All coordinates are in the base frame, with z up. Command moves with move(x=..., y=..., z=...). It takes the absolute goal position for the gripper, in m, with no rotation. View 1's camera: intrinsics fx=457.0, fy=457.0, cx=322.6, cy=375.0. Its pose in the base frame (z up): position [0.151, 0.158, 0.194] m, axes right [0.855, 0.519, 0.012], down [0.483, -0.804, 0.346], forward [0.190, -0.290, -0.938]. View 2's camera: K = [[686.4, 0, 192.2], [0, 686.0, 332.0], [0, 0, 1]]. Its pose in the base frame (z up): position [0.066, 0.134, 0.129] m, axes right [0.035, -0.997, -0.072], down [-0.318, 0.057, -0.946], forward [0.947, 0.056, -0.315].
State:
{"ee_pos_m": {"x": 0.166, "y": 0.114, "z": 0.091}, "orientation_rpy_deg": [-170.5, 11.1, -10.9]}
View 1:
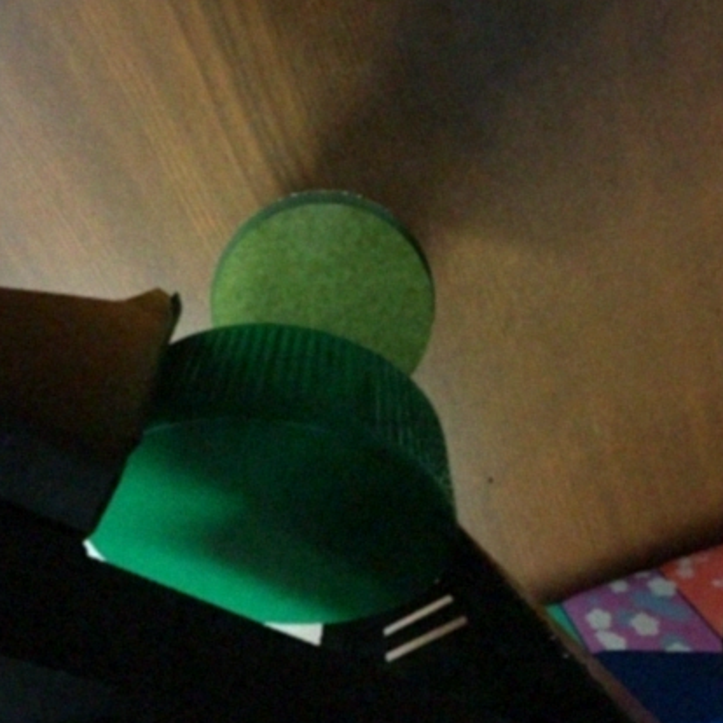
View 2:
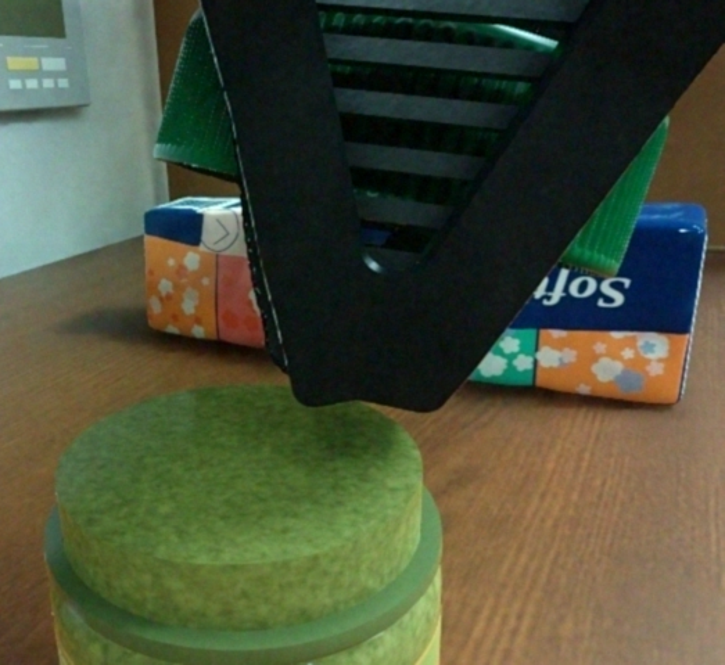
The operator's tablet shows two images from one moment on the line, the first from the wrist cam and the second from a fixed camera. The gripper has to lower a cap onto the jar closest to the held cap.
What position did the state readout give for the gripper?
{"x": 0.166, "y": 0.114, "z": 0.091}
